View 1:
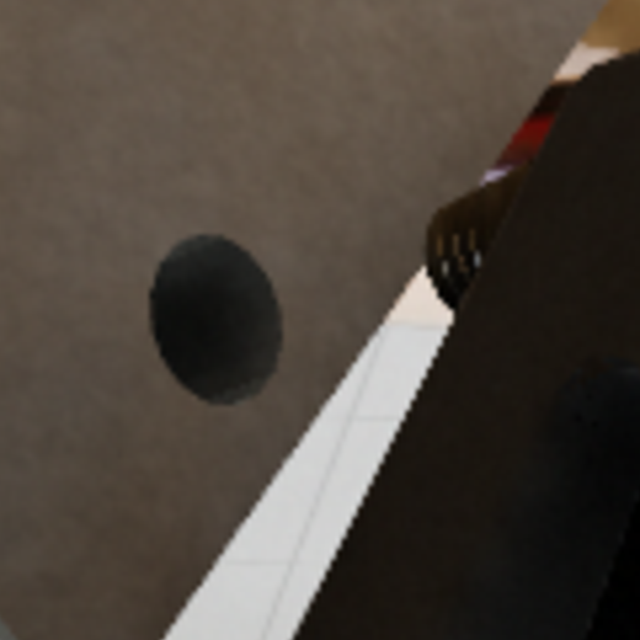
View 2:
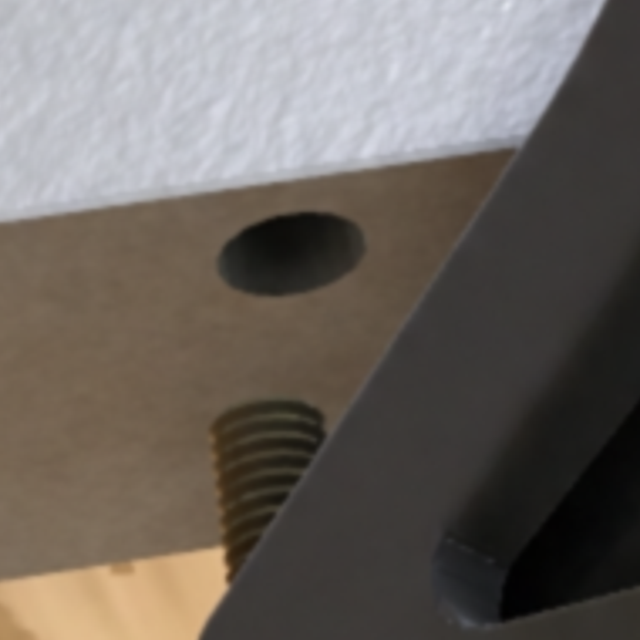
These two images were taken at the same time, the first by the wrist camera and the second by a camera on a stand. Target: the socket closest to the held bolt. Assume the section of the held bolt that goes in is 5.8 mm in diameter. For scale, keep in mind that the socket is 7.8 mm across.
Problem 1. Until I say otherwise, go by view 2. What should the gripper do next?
Swing the held bolt's back end 3° right and 3° towards the camera, pivoting on its leading end. Move the held bolt 2.9 mm right and 4.1 mm away from the camera. Then slide it straight in.
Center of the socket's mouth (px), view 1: [217, 318]
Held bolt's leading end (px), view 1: [465, 268]
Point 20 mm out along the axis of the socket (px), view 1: [514, 192]
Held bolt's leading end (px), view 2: [266, 418]
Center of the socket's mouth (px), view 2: [292, 254]
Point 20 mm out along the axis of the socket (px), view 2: [358, 591]
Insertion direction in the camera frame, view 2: [-0.18, -0.86, 0.48]
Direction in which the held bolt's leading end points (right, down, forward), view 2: [-0.13, -0.89, 0.44]
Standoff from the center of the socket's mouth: 11.6 mm
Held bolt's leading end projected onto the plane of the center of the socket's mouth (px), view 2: [229, 224]
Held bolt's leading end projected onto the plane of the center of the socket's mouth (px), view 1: [298, 336]
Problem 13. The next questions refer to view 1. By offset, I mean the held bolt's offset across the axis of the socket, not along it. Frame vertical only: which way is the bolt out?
Toward the bottom
